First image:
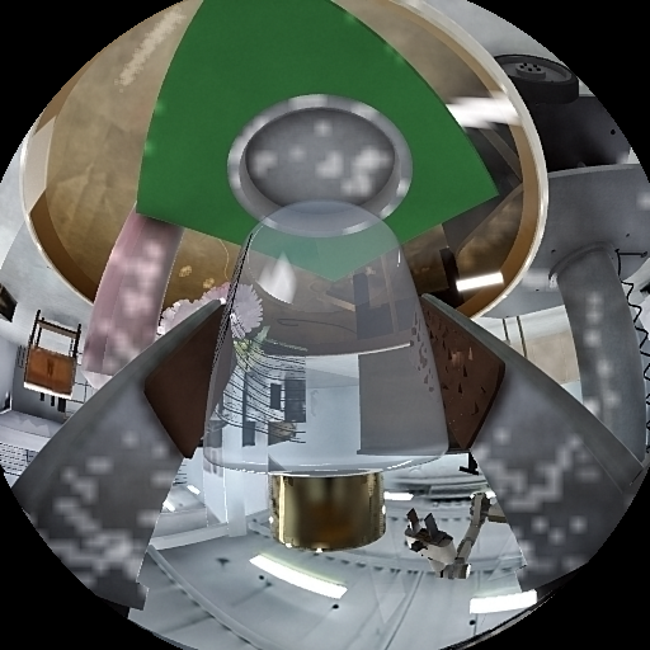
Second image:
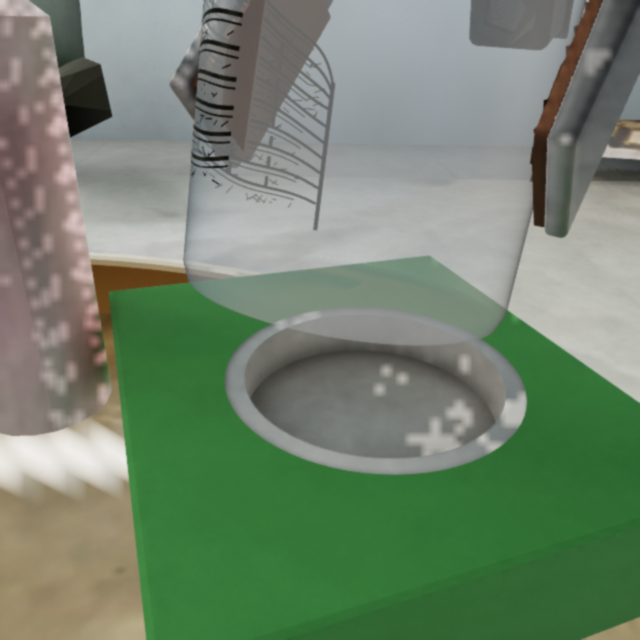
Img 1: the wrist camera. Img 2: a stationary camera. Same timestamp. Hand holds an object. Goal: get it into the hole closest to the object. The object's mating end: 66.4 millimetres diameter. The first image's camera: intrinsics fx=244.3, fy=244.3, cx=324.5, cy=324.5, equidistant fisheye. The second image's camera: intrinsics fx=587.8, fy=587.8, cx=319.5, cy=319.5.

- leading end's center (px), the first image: [321, 266]
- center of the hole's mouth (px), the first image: [319, 180]
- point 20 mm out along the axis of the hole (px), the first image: [319, 212]
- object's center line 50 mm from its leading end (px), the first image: [324, 387]
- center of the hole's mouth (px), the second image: [373, 372]
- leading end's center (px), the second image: [342, 293]
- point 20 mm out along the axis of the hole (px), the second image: [378, 304]
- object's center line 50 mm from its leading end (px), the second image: [384, 37]
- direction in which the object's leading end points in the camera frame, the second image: [-0.15, 0.94, 0.30]
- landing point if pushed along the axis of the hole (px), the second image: [336, 412]
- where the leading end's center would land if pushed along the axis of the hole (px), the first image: [321, 213]

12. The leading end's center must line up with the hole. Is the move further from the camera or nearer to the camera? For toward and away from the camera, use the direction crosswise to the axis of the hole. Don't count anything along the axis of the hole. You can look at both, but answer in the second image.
further

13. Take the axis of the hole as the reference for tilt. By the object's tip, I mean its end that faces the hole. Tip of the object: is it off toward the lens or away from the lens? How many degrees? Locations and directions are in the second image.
Toward the lens, 10.4°

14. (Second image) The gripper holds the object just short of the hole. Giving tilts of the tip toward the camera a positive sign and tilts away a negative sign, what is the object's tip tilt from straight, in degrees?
+10.4°

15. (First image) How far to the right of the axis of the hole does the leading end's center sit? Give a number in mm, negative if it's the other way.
1

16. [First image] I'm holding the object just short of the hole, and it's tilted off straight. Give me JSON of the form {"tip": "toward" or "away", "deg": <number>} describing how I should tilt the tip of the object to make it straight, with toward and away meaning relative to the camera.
{"tip": "toward", "deg": 12.0}

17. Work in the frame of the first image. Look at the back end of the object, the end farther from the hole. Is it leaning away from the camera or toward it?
Toward it
